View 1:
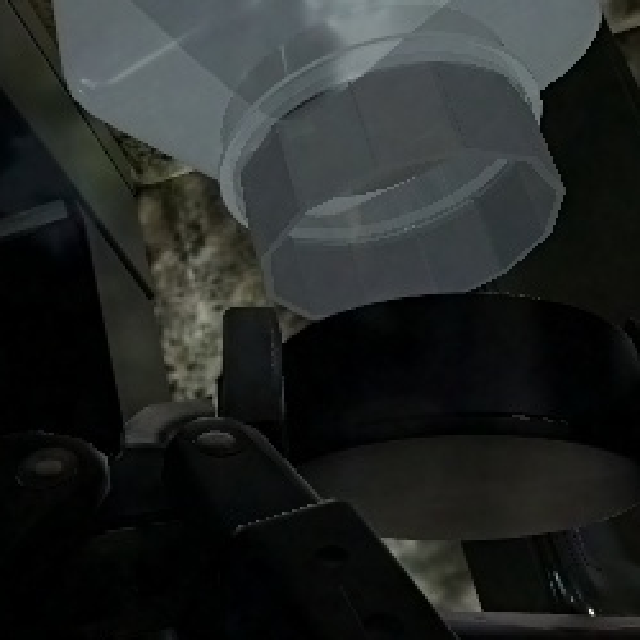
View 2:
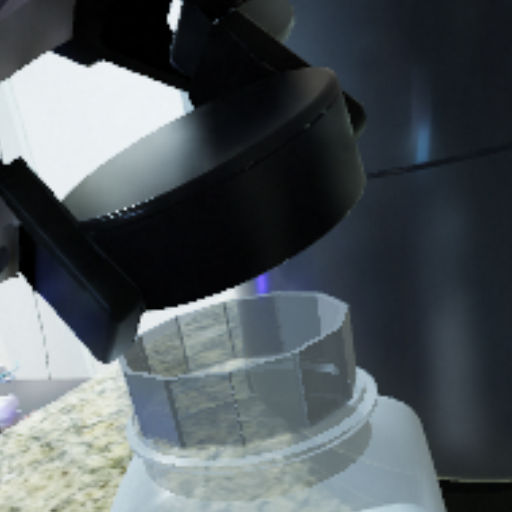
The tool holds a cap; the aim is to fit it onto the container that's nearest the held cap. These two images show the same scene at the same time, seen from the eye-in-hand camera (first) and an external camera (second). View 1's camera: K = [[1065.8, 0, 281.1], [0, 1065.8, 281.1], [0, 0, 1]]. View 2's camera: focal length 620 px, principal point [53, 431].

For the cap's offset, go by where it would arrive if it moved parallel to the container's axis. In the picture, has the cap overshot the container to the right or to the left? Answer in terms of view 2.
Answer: It has overshot to the right.
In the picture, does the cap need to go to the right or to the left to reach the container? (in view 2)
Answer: It needs to go to the left.
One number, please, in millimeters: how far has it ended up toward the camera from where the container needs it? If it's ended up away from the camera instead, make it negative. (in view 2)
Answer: +2.4 mm
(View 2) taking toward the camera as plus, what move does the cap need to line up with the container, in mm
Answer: -2.4 mm
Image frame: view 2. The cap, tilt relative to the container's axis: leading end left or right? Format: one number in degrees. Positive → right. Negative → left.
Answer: +9
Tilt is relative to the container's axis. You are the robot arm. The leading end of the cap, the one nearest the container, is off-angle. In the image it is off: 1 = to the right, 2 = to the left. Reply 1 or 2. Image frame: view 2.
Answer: 1
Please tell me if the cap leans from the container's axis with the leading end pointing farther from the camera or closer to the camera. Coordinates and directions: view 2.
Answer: farther
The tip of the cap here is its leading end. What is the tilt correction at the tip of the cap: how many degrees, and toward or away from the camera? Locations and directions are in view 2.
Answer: 10° toward the camera
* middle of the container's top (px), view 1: [412, 245]
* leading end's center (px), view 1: [450, 372]
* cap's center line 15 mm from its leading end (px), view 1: [455, 469]
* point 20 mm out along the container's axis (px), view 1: [450, 357]
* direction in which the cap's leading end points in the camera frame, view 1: [0.02, -0.89, 0.46]
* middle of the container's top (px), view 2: [225, 331]
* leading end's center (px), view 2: [216, 234]
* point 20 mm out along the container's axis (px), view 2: [207, 240]
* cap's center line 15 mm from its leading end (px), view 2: [189, 164]
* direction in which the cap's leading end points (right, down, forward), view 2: [0.47, 0.74, 0.47]
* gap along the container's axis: 21.1 mm
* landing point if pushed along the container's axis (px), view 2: [235, 332]
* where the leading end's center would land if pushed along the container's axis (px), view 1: [410, 255]
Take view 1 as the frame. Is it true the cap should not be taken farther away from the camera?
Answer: Yes
